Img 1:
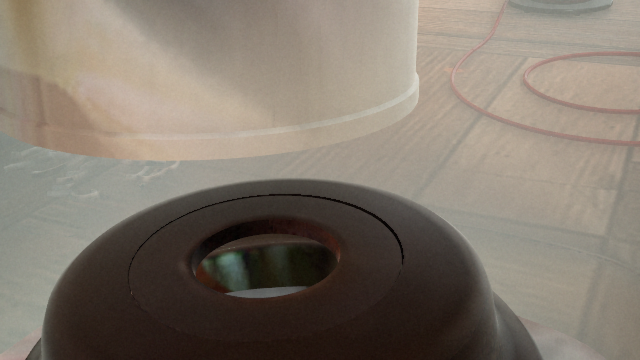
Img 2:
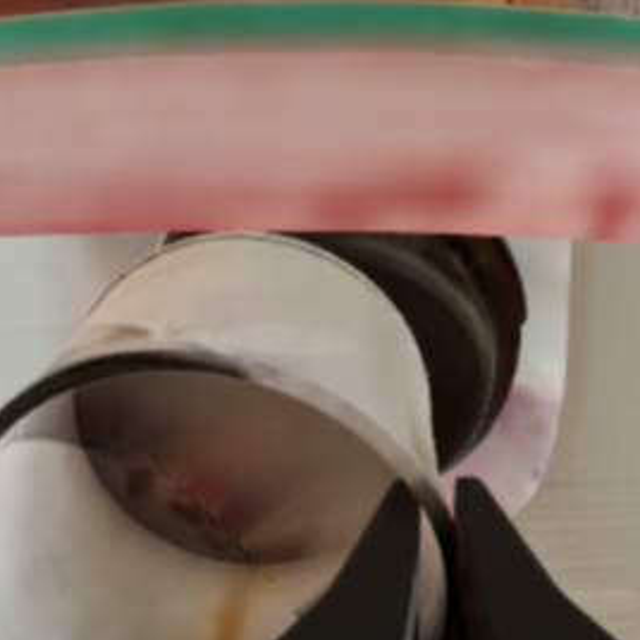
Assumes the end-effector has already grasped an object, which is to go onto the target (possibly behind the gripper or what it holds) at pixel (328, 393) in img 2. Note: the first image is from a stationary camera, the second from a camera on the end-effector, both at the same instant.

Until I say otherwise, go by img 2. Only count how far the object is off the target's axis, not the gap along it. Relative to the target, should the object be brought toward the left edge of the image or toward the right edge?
It should be brought toward the right edge.

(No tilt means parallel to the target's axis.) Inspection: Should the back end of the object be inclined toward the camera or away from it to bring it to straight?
The back end should be inclined 5° away from the camera.

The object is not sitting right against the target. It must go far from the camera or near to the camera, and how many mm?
Far from the camera, by 5.8 mm.

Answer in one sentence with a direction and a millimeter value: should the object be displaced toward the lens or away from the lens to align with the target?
It should be displaced 5.8 mm away from the lens.
